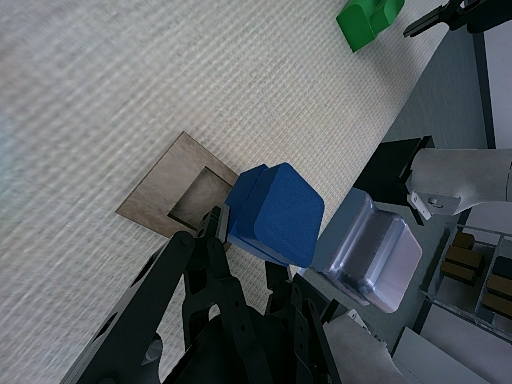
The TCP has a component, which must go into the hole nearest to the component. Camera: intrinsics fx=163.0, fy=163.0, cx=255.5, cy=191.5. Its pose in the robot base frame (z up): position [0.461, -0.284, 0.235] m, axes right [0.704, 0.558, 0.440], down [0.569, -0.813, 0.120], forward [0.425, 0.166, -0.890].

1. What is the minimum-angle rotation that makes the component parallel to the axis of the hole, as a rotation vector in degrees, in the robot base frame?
[18, 0, 0]
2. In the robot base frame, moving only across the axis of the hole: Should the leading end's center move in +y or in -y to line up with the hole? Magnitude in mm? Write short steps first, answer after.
Move right ≈ -30.9 mm, along [0.78, 0.62, 0.00]
Move down in the image ≈ -5.9 mm, along [0.62, -0.78, 0.00]
y: -30.9 × 0.62 + -5.9 × -0.78 = -14.6 mm
So: -y, 14.6 mm
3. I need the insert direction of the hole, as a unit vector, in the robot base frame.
[0.00, 0.00, -1.00]
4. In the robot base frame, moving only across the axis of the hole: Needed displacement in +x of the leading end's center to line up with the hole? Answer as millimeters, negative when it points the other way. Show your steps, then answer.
Move right ≈ -30.9 mm, along [0.78, 0.62, 0.00]
Move down in the image ≈ -5.9 mm, along [0.62, -0.78, 0.00]
x: -30.9 × 0.78 + -5.9 × 0.62 = -27.8 mm
So: -27.8
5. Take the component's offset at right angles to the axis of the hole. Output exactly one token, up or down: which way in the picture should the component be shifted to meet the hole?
up
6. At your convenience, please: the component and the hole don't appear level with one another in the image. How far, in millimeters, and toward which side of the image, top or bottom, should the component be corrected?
Toward the top, 5.9 mm
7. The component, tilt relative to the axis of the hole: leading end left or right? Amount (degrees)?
left, 11°
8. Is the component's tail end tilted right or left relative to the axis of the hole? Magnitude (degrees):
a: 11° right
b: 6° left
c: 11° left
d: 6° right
a
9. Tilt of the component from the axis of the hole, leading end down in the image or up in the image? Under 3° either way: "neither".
down
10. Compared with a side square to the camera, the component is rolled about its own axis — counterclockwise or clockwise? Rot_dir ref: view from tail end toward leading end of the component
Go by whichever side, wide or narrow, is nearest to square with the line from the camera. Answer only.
clockwise
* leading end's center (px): (250, 216)
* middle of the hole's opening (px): (212, 206)
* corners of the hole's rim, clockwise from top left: (205, 165), (248, 198), (217, 243), (166, 215)
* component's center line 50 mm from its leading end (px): (288, 215)
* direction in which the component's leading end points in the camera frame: [-0.60, 0.13, 0.79]
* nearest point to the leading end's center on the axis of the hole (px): (219, 214)
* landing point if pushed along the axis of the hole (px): (238, 208)
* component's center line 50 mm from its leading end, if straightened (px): (278, 233)
